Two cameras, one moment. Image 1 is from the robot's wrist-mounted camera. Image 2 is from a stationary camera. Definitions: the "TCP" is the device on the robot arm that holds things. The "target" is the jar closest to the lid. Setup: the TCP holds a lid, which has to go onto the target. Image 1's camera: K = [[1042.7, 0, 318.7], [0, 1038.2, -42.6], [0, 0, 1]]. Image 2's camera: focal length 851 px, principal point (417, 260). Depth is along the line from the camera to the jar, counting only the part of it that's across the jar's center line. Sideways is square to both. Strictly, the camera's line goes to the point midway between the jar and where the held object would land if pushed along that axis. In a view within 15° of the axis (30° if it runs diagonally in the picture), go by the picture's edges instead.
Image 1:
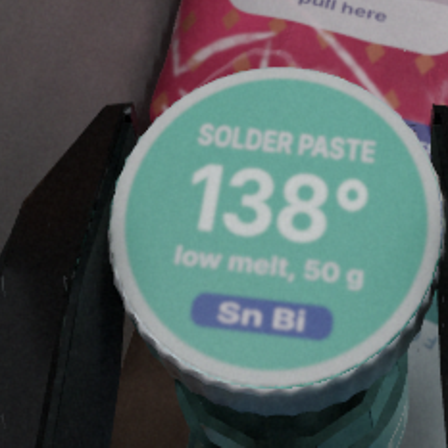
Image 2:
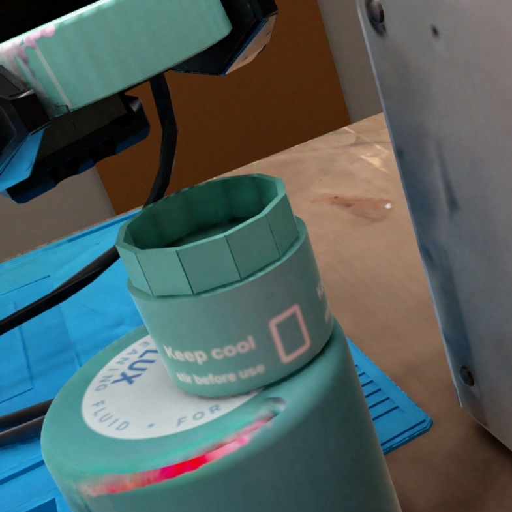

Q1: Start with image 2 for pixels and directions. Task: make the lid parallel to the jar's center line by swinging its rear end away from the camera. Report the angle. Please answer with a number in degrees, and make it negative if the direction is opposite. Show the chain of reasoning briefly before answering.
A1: If it were straight, the lid would be seen about 80° from end-on
It's seen about 85° from end-on
Its rear end leans 85 - 80 = 5° away from the camera, so its lower end points toward the camera
So: -5
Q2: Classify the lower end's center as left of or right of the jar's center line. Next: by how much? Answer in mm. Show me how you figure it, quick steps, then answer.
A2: Lower end at (129, 74), jar at (201, 210)
Gap along the axis ≈ 27.1 mm
Pushed straight on, it lands at (185, 217)
Its miss has a component of 17.0 px left
Scale that way ≈ 5.6 px/mm
Offset = 17.0 / 5.6 = 3.0 mm
So: left, 3.0 mm
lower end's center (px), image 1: (280, 249)
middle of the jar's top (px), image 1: (282, 331)
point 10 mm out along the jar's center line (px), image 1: (273, 302)
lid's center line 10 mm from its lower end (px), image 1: (277, 219)
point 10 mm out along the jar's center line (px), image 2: (182, 160)
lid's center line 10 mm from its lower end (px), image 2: (99, 17)
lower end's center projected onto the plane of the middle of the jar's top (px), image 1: (304, 333)
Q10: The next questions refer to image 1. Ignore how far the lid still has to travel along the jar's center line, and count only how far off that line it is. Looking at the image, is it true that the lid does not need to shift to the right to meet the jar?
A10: Yes
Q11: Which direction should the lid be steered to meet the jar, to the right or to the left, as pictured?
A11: It should be steered to the left.
